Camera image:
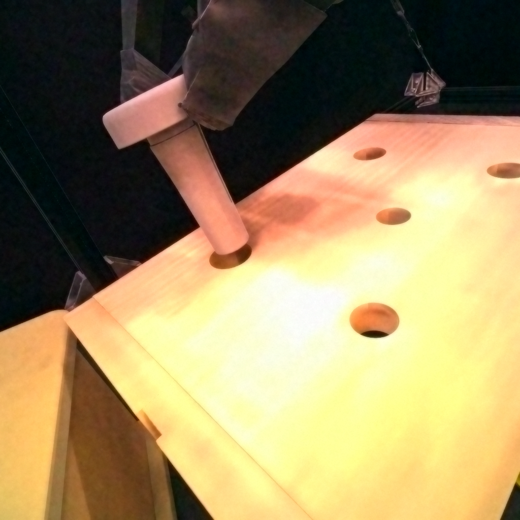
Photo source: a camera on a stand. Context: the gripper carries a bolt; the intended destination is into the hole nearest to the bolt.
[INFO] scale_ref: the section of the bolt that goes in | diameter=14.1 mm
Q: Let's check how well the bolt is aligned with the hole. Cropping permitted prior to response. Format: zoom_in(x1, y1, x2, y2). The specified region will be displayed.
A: zoom_in(110, 100, 340, 330)
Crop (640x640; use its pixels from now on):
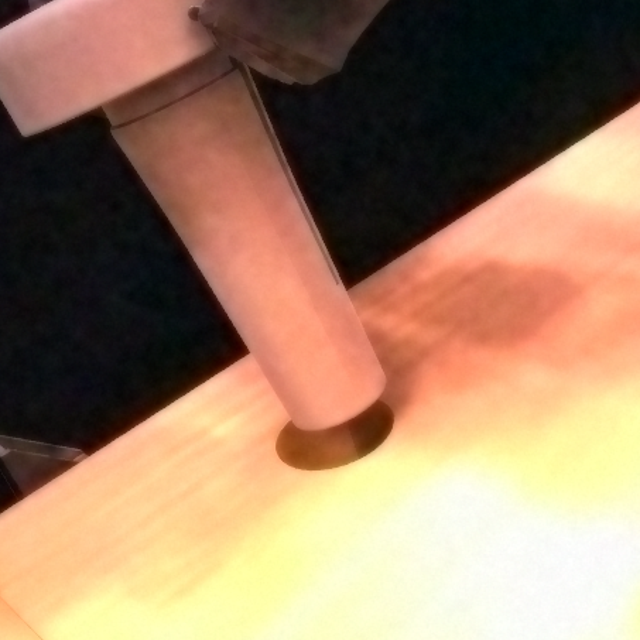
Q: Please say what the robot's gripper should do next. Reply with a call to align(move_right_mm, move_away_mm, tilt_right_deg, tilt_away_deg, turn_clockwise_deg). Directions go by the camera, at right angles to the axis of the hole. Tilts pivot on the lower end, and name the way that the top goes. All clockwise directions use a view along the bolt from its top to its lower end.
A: align(-2.1, -1.3, 9, -8, 0)
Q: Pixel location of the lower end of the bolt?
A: (340, 401)
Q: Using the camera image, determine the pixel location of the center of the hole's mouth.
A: (334, 431)
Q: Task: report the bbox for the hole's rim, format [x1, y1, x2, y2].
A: [275, 396, 393, 470]
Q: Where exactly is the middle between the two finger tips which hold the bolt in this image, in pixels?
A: (131, 78)
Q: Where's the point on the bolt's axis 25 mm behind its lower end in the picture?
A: (251, 234)
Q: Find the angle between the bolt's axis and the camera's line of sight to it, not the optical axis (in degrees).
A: 66.5
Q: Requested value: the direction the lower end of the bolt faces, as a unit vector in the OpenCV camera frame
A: [0.40, 0.79, 0.47]
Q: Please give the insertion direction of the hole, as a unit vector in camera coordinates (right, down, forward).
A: [0.22, 0.78, 0.58]
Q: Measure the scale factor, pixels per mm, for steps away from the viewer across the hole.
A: 4.1
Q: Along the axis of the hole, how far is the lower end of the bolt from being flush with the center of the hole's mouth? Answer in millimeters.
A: 3 mm
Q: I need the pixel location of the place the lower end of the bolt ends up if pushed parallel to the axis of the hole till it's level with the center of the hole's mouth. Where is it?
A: (347, 421)
